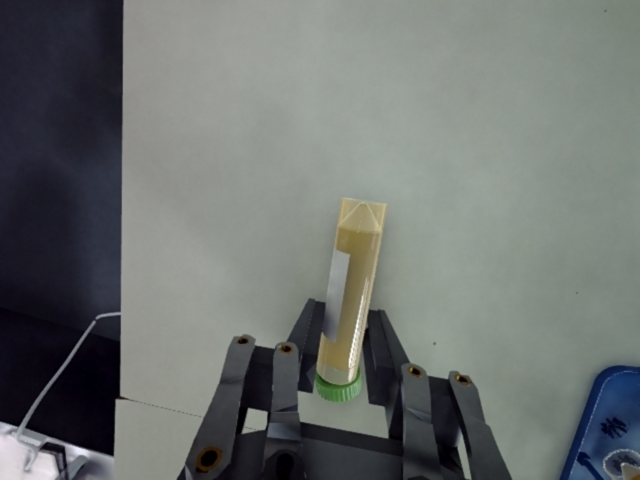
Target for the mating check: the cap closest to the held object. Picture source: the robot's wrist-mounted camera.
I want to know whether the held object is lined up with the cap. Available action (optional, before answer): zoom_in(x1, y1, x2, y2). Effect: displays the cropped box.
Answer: zoom_in(200, 200, 440, 440)
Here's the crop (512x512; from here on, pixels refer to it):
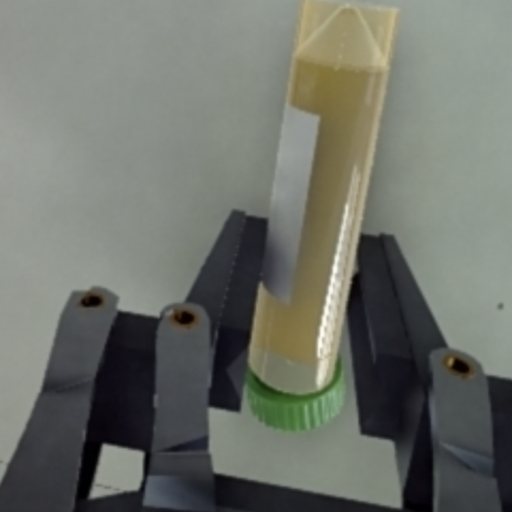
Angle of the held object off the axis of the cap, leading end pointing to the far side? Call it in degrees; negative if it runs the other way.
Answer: 2
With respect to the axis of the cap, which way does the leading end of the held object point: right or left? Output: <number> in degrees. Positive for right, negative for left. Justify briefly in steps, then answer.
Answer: Leading end at (290, 362)
50 mm back along its center line: (314, 219)
If it were straight, that would be at (274, 217)
The difference has a component of 38.8 px right
At about 3.3 px/mm, that's 38.8 / 3.3 = 11.8 mm
Its rear end leans asin(11.8 / 50) = 14° that way, so its leading end points left
Final answer: -14
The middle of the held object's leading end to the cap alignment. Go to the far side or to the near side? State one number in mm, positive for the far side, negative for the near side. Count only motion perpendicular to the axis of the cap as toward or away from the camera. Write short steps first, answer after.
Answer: Leading end at (290, 362), cap at (292, 366)
Gap along the axis ≈ 10.2 mm
Pushed straight in, it lands at (293, 390)
Its miss has a component of 24.6 px to the near side
Scale that way ≈ 2.12 px/mm
Offset = 24.6 / 2.12 = 11.6 mm
Final answer: 11.6
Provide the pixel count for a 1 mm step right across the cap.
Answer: 2.9
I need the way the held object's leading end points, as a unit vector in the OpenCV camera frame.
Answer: [-0.13, 0.97, 0.21]
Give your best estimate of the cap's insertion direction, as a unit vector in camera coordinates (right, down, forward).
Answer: [0.11, 0.98, 0.18]
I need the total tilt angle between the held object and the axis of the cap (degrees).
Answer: 14
